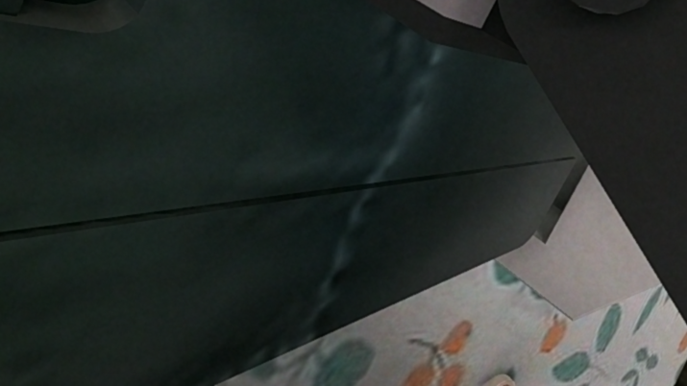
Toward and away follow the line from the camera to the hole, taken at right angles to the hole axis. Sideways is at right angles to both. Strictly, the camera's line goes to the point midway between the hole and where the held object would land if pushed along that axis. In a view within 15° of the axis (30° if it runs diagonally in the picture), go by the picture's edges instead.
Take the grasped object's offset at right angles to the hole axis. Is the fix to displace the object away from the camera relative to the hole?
No
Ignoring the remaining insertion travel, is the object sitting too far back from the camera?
Yes.
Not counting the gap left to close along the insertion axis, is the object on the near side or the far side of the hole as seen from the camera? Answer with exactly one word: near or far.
far
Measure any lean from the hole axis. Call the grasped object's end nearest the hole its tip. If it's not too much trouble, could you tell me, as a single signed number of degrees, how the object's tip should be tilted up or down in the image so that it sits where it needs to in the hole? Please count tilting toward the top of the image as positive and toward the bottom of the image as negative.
+9°
